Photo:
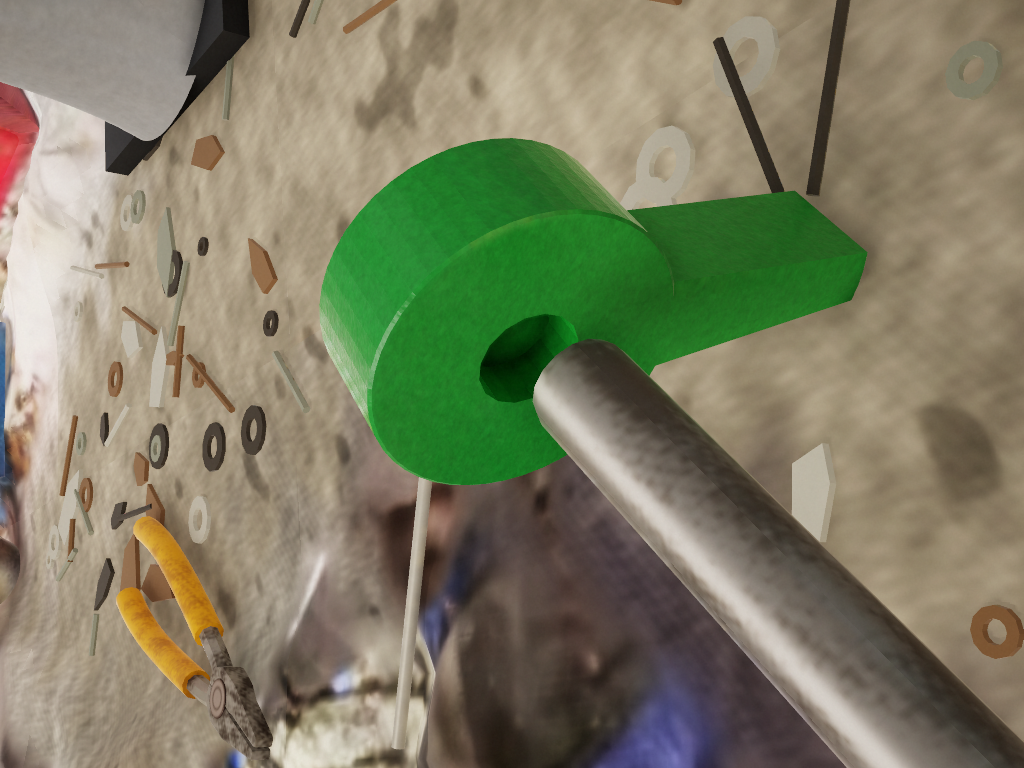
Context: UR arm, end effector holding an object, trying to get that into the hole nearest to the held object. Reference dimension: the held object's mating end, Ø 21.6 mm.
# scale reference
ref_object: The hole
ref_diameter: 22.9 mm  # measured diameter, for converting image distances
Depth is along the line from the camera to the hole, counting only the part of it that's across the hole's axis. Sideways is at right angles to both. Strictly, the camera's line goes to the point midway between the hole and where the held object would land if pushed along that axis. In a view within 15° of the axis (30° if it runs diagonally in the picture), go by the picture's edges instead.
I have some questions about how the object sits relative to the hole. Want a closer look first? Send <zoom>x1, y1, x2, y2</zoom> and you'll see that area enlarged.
<zoom>360, 160, 850, 650</zoom>
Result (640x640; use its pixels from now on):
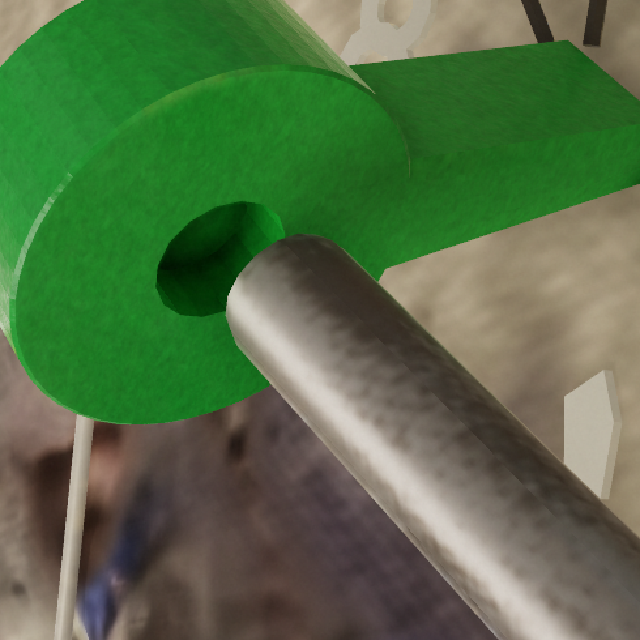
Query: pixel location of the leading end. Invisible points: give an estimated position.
[280, 286]
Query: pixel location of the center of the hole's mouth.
[221, 260]
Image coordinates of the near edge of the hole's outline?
[190, 221]
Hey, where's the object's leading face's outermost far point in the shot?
[303, 318]
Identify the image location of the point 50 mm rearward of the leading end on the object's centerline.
[490, 505]
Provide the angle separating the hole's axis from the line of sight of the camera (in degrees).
48 degrees
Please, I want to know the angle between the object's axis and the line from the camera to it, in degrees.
54 degrees
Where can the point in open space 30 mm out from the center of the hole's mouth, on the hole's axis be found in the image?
[312, 382]
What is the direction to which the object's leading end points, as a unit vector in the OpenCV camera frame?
[-0.53, -0.59, 0.61]
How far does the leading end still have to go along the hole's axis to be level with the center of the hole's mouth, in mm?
13.6 mm
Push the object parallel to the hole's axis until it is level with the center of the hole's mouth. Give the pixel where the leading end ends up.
[240, 234]
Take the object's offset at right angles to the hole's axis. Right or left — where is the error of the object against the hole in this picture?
Right
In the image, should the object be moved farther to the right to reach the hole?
No
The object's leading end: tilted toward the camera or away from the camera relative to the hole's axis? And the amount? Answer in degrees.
toward, 3 degrees
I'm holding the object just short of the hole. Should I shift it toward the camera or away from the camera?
I should shift it away from the camera.
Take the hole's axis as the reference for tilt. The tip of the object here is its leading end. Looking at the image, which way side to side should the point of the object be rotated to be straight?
Right
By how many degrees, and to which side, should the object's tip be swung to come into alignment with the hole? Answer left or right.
5 degrees, right
